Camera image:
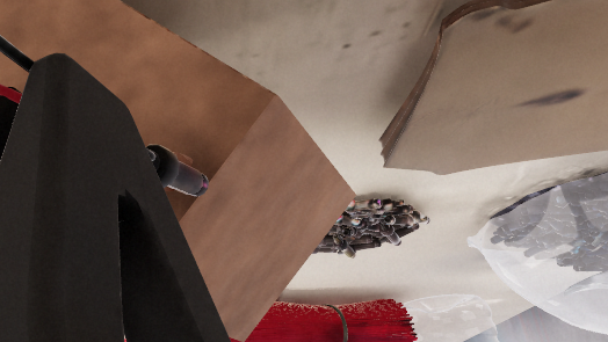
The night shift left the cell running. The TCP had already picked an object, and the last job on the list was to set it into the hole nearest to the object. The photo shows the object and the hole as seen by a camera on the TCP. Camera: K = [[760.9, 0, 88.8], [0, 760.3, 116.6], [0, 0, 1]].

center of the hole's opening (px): (172,170)
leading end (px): (199,185)
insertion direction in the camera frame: [0.50, 0.36, 0.79]
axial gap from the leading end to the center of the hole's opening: 1 mm
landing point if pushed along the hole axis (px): (203,188)

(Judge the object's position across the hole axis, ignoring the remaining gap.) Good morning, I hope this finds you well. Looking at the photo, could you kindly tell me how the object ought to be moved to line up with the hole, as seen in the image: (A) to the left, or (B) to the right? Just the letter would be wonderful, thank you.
A

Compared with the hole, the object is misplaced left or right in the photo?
Right

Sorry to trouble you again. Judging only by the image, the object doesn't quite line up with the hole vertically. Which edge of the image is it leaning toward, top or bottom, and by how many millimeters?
Bottom, 4 mm

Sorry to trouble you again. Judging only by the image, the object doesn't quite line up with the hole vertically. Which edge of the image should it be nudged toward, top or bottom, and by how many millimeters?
Top, 4 mm

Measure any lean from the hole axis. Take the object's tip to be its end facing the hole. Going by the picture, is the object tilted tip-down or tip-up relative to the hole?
tip-up

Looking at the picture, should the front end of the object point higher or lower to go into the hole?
lower

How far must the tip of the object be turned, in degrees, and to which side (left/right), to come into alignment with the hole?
4.3 degrees, left

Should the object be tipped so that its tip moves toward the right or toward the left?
Its tip should move toward the left.
